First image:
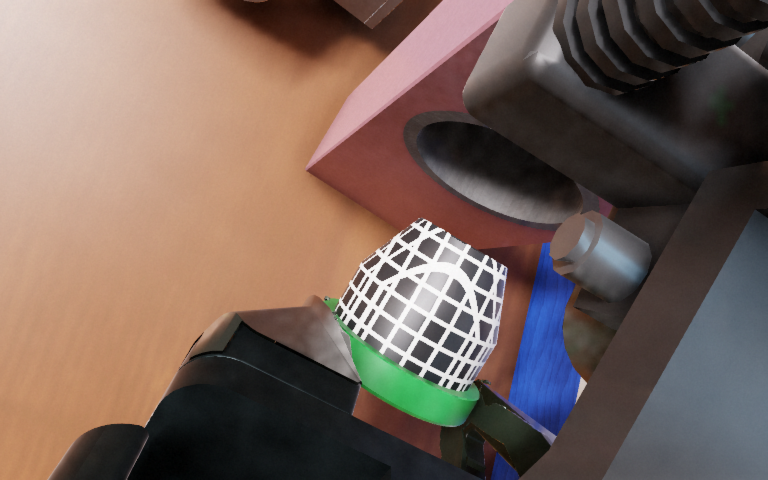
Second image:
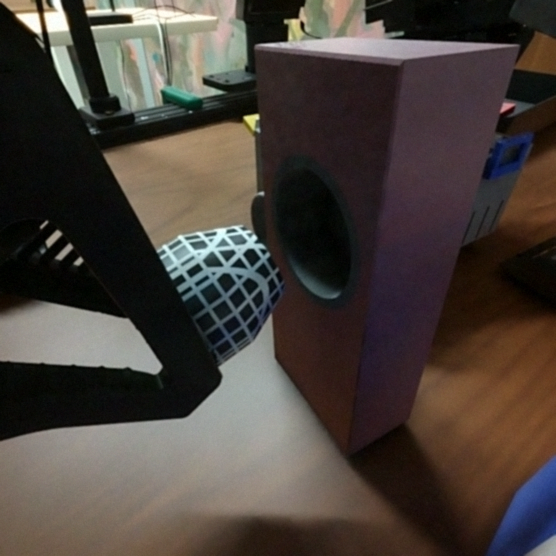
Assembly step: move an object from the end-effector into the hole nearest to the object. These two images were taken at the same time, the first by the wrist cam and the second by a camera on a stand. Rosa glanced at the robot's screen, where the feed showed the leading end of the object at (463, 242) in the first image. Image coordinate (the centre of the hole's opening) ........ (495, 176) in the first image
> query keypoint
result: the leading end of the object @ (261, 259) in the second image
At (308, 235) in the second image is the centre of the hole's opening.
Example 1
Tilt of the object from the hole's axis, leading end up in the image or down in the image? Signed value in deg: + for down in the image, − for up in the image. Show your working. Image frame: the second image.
Leading end at (261, 259)
20 mm back along its center line: (208, 295)
If it were straight, that would be at (201, 279)
The difference has a component of 17.8 px down in the image
At about 3.36 px/mm, that's 17.8 / 3.36 = 5.3 mm
Its tail end leans asin(5.3 / 20) = 15° that way, so its leading end points up in the image
Final answer: -15

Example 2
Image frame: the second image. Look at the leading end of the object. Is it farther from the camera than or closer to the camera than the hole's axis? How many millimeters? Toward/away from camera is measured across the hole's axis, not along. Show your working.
The second image: leading end at (261, 259), hole at (308, 235)
The first image: leading end at (463, 242), hole at (495, 176)
Let g be the gap along the axis, d the offset away from the second image's camera, and s the offset downward in the second image
s ≈ 2.5 mm
In the second image it looks 16.1 mm out along the axis: 0.88 g + 0.48 d - 0.01 s = 16.1
In the first image it looks 0.3 mm across the axis (right is positive): -0.98 d + 0.2 s = 0.3
Solving: g = 18.2 mm, d = 0.2 mm
Final answer: Farther, 0.2 mm

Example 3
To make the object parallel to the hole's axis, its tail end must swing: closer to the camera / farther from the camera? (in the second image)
Closer

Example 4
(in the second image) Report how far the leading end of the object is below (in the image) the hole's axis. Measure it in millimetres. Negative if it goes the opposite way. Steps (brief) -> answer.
Leading end at (261, 259), hole at (308, 235)
Gap along the axis ≈ 18.2 mm
Pushed straight in, it lands at (310, 242)
Its miss has a component of 7.7 px down in the image
Scale that way ≈ 3.02 px/mm
Offset = 7.7 / 3.02 = 2.5 mm
Final answer: 2.5
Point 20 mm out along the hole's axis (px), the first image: (461, 245)
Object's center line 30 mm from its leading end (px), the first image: (402, 345)
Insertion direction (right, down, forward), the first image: [0.46, -0.86, 0.23]
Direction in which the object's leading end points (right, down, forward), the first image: [0.51, -0.86, -0.06]
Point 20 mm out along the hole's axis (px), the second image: (254, 252)
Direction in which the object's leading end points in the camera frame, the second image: [0.80, -0.56, 0.22]
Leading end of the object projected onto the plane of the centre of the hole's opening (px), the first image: (494, 180)
